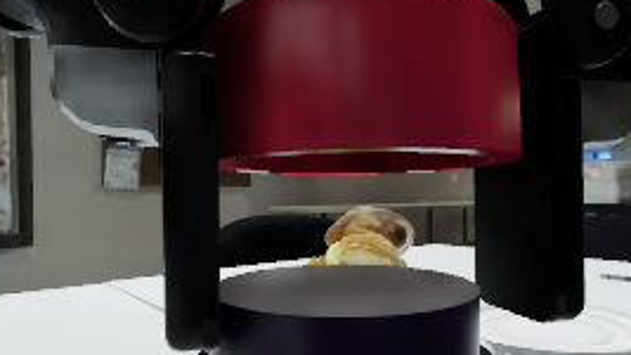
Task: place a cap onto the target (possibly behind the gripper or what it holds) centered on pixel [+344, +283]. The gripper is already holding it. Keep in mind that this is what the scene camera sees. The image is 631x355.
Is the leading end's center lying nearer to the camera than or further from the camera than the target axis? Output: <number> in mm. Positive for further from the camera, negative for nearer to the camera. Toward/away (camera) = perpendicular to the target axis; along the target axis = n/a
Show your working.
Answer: Leading end at (361, 165), target at (344, 283)
Gap along the axis ≈ 19.1 mm
Pushed straight on, it lands at (361, 279)
Its miss has a component of 4.2 px further from the camera
Scale that way ≈ 1.11 px/mm
Offset = 4.2 / 1.11 = 3.8 mm
Final answer: 3.8
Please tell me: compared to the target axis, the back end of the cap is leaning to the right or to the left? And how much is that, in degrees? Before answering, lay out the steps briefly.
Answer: Leading end at (361, 165)
20 mm back along its center line: (359, 45)
If it were straight, that would be at (361, 44)
The difference has a component of 2.0 px to the left
At about 5.98 px/mm, that's 2.0 / 5.98 = 0.3 mm
Its back end leans asin(0.3 / 20) = 1° that way, so its leading end points to the right
Final answer: 1° left
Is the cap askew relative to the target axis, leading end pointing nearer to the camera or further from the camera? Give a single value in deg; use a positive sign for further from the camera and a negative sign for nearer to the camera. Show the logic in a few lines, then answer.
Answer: Leading end at (361, 165)
20 mm back along its center line: (359, 45)
If it were straight, that would be at (361, 44)
The difference has a component of 0.9 px further from the camera
At about 1.79 px/mm, that's 0.9 / 1.79 = 0.5 mm
Its back end leans asin(0.5 / 20) = 1° that way, so its leading end points nearer to the camera
Final answer: -1
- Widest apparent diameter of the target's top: 270 px
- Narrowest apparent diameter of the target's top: 53 px
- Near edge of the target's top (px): (341, 317)
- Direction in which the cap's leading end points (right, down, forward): [0.02, 1.00, -0.01]
